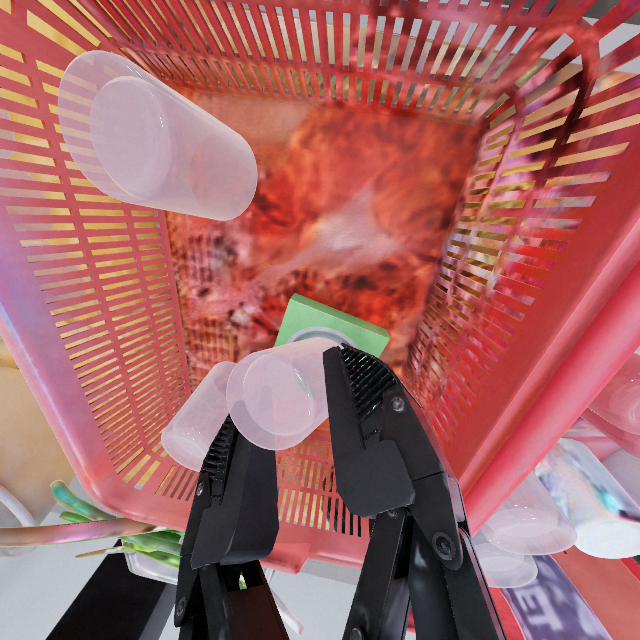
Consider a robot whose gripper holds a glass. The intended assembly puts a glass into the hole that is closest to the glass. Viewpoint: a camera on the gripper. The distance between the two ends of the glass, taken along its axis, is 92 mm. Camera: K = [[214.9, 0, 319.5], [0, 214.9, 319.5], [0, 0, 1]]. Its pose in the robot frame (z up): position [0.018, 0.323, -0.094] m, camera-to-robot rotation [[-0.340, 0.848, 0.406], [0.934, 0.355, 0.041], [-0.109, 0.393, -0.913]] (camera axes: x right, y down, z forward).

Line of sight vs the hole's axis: 34 deg
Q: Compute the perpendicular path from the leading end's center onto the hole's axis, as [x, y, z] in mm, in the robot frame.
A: [0.2, -0.8, 0.0]
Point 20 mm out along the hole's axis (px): (321, 372)
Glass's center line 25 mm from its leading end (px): (312, 375)
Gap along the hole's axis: 17 mm
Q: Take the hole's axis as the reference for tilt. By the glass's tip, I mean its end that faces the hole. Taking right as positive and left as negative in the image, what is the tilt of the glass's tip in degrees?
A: 17°
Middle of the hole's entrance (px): (323, 359)
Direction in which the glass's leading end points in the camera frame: [0.34, 0.06, 0.94]
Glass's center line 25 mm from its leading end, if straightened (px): (319, 389)
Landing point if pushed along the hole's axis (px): (323, 359)
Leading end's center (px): (322, 370)
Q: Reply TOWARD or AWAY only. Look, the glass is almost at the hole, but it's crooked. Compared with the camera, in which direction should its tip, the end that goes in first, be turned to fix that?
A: TOWARD
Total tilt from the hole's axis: 29 deg
